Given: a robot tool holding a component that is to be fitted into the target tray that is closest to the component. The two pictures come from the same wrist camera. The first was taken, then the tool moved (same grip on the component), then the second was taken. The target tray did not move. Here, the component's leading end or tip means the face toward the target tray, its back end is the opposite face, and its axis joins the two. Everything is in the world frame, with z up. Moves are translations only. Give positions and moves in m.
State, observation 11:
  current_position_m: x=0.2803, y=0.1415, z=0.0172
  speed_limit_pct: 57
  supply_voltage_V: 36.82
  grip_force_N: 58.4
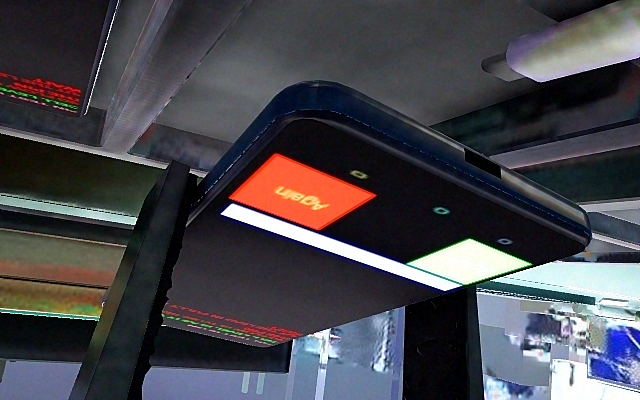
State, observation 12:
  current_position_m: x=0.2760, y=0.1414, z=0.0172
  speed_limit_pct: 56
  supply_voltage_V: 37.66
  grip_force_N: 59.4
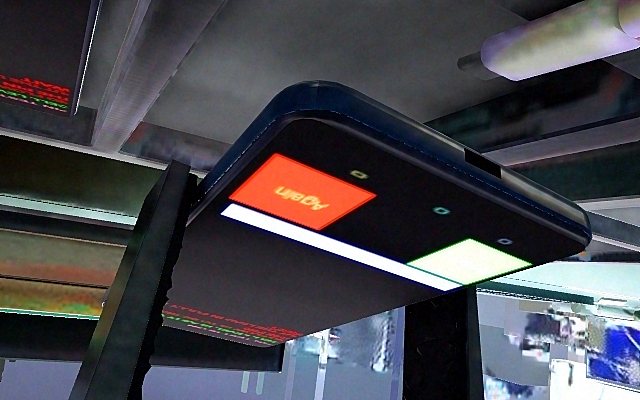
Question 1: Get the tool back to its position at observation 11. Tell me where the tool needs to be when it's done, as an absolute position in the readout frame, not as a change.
x=0.2803, y=0.1415, z=0.0172
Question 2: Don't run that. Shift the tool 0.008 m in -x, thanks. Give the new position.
x=0.2680, y=0.1414, z=0.0172
